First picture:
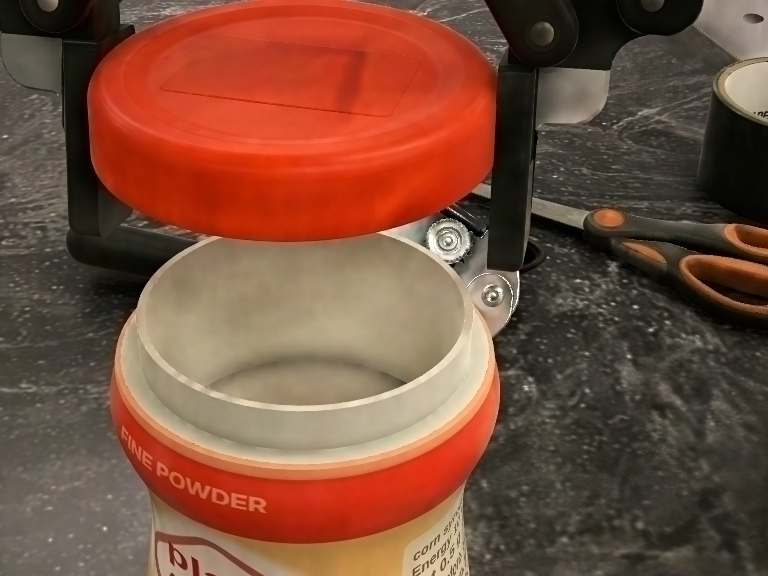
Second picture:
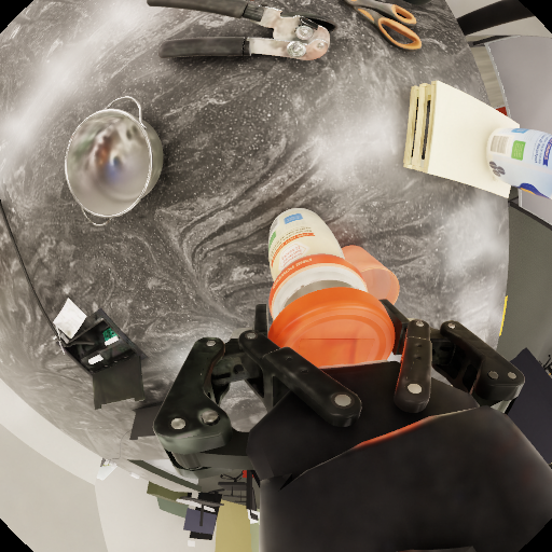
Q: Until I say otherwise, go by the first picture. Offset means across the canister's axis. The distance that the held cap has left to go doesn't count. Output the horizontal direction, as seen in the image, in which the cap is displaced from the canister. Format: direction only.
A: left
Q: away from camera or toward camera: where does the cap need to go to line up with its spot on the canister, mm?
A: toward camera, 7.9 mm
